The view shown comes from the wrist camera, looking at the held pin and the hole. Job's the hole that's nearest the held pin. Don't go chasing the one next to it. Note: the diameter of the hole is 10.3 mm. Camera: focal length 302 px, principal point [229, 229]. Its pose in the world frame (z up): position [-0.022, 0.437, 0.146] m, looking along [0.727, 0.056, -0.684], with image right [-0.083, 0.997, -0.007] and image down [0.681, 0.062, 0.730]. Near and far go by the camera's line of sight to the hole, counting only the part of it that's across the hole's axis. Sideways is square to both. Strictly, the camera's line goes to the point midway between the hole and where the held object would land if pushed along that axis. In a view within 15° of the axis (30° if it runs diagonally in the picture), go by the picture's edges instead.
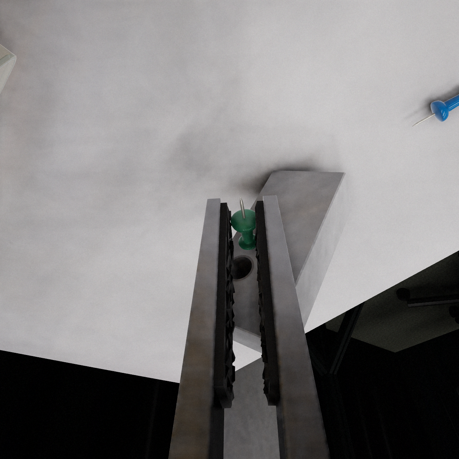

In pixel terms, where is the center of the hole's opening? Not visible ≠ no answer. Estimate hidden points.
[239, 267]
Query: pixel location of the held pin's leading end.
[248, 242]
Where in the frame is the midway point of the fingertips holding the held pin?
[243, 223]
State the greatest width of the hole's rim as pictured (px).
26
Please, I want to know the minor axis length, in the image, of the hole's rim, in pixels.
20
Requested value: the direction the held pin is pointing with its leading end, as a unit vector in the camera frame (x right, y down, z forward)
[0.16, 0.63, 0.76]
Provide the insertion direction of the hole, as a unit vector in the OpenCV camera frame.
[0.39, 0.63, 0.67]
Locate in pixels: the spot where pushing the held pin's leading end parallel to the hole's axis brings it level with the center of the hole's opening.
[262, 265]
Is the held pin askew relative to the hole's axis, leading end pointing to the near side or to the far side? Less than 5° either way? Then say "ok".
Far side
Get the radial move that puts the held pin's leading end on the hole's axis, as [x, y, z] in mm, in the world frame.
[4.3, -8.2, -1.5]
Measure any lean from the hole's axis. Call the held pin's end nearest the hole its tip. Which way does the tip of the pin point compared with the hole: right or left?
Left
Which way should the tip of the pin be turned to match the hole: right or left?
Right
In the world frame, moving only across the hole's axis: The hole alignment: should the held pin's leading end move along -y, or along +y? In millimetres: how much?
8.2 mm -y
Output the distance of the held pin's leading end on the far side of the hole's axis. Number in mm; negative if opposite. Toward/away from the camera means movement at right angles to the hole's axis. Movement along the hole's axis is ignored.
-5.0
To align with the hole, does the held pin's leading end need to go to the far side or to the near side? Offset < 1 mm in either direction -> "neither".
Far side
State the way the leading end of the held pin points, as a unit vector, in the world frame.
[0.97, 0.24, -0.06]
